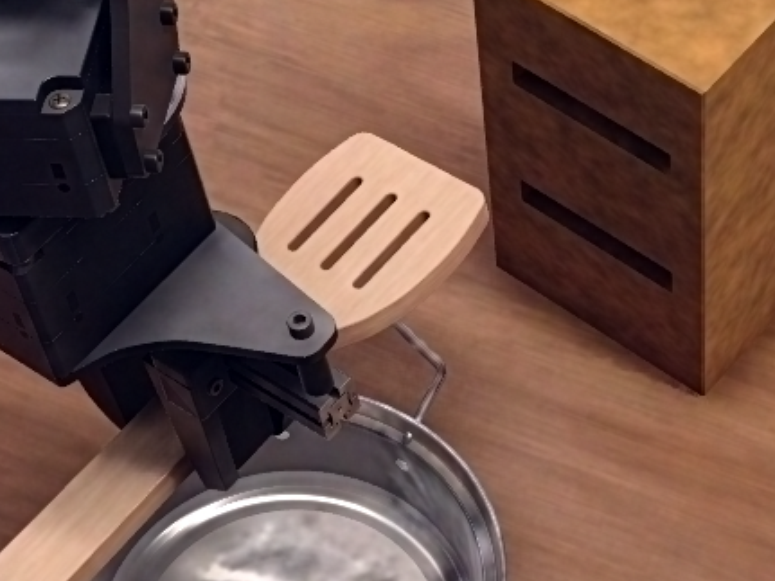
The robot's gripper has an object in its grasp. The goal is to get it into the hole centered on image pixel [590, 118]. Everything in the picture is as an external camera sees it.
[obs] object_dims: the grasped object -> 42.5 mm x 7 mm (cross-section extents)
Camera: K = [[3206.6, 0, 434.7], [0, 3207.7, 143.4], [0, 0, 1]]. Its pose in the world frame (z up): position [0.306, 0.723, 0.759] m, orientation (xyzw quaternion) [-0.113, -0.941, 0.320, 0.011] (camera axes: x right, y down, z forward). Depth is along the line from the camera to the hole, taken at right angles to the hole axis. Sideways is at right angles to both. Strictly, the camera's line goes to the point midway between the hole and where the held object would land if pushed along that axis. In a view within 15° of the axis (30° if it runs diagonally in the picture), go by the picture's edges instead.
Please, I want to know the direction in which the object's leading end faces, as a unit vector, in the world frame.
[-0.79, -0.61, 0.03]
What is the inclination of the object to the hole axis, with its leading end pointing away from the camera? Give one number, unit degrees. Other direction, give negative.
-1
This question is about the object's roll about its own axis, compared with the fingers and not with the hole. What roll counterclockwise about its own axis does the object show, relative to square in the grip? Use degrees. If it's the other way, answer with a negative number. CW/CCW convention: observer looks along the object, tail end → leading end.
0
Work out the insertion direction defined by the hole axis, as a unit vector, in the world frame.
[-0.79, -0.61, 0.00]
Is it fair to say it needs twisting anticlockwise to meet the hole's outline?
No
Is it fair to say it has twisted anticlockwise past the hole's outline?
Yes
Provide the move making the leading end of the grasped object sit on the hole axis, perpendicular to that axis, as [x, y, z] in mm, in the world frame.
[-16.3, 21.1, 14.7]
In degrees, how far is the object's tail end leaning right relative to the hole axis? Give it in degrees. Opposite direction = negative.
1
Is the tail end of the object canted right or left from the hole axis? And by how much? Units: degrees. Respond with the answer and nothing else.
1 degree right
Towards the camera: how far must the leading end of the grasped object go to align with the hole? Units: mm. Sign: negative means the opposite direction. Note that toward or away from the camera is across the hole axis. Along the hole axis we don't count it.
25.1
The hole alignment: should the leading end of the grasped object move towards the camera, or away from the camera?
towards
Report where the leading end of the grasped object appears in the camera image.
(428, 170)
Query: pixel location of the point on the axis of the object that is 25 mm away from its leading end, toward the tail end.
(356, 245)
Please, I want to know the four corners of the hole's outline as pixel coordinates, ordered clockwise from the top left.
(511, 60), (670, 154), (670, 177), (513, 83)
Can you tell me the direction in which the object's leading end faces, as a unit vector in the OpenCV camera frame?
[0.63, -0.65, 0.42]
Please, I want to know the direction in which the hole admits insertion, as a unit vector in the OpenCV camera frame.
[0.64, -0.63, 0.44]
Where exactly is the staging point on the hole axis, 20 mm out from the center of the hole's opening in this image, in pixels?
(533, 177)
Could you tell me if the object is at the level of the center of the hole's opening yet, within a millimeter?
no
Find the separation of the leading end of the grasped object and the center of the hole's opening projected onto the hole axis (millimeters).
24.3
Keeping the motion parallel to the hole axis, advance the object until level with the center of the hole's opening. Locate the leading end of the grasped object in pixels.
(497, 101)
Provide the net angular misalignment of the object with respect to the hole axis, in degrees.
2
